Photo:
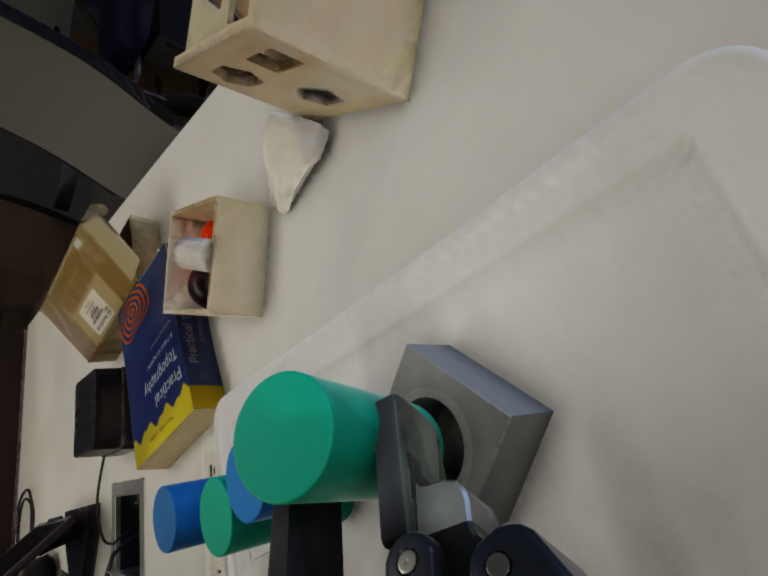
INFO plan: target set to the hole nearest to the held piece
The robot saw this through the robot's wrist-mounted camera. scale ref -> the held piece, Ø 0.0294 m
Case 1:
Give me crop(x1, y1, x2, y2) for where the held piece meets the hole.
crop(190, 226, 540, 576)
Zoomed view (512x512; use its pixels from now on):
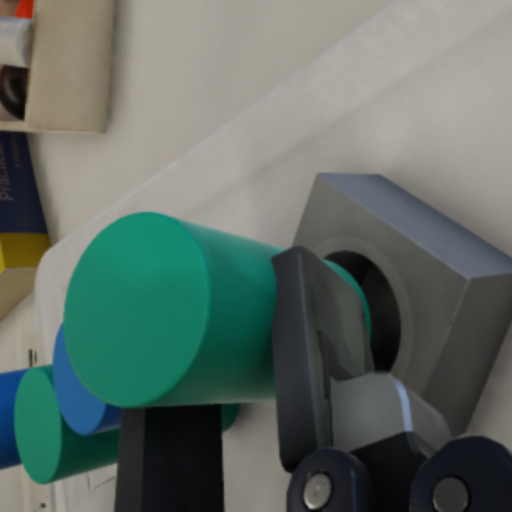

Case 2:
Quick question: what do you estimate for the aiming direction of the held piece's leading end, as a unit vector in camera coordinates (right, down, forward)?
[0.50, 0.31, 0.81]

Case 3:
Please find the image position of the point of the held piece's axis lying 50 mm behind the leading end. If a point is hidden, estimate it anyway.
(167, 309)

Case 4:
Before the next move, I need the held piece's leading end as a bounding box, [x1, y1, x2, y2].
[253, 258, 371, 399]

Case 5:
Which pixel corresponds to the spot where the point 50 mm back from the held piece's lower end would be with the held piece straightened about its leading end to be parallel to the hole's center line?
(105, 359)

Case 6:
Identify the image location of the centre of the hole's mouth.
(347, 319)

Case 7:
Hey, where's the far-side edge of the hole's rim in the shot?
(302, 326)

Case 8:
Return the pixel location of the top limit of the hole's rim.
(336, 251)

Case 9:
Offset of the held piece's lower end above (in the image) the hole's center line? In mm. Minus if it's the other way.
0

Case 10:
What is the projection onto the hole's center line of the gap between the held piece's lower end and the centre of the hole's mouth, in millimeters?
12 mm

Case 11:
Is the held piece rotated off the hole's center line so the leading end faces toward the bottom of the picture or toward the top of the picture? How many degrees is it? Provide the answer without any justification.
down, 7 deg

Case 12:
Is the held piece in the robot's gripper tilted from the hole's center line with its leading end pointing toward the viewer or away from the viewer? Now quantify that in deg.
away, 19 deg

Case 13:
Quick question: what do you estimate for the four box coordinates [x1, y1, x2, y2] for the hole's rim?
[301, 250, 400, 390]

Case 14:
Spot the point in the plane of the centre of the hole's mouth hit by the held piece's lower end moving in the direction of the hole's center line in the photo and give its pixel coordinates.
(347, 320)

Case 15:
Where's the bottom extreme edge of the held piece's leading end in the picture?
(317, 398)

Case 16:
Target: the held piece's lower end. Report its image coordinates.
(310, 326)

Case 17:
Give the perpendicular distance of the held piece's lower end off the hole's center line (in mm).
0 mm
